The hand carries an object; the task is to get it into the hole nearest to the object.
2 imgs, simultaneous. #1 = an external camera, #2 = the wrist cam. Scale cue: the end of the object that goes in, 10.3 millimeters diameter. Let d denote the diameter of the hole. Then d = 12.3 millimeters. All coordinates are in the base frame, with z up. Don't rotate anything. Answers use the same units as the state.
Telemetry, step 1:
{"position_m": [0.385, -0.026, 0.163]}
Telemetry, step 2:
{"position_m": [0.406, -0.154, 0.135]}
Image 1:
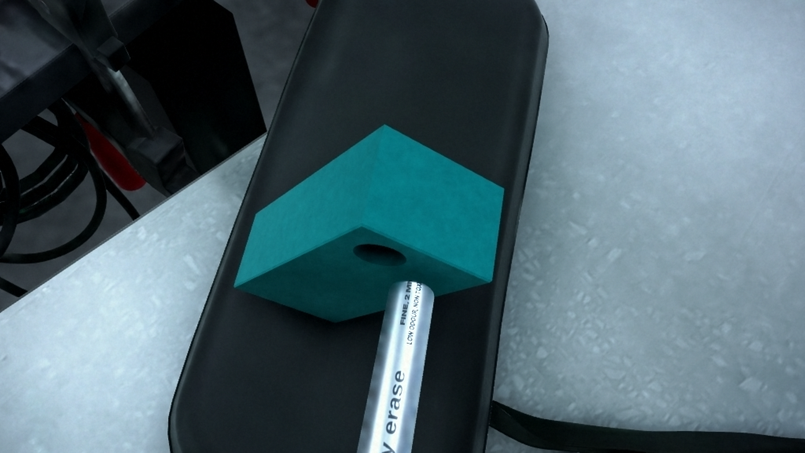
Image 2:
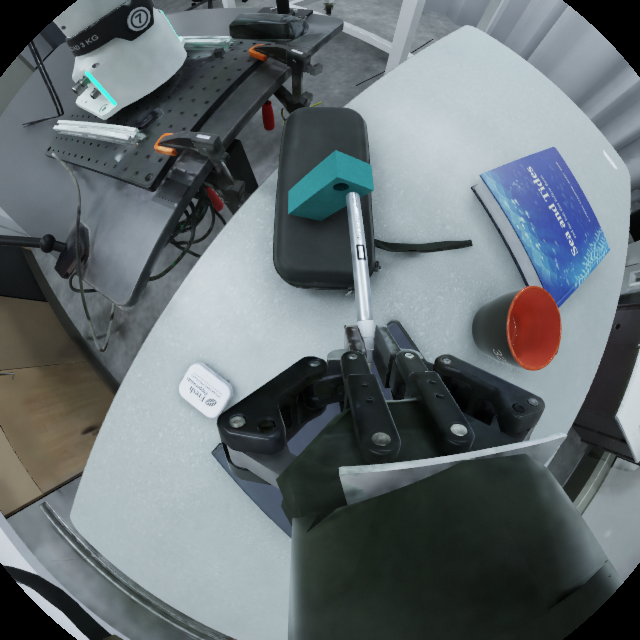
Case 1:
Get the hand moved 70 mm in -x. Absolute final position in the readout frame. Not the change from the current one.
[0.336, -0.154, 0.135]
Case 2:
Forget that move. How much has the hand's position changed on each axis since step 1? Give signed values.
[0.021, -0.128, -0.028]
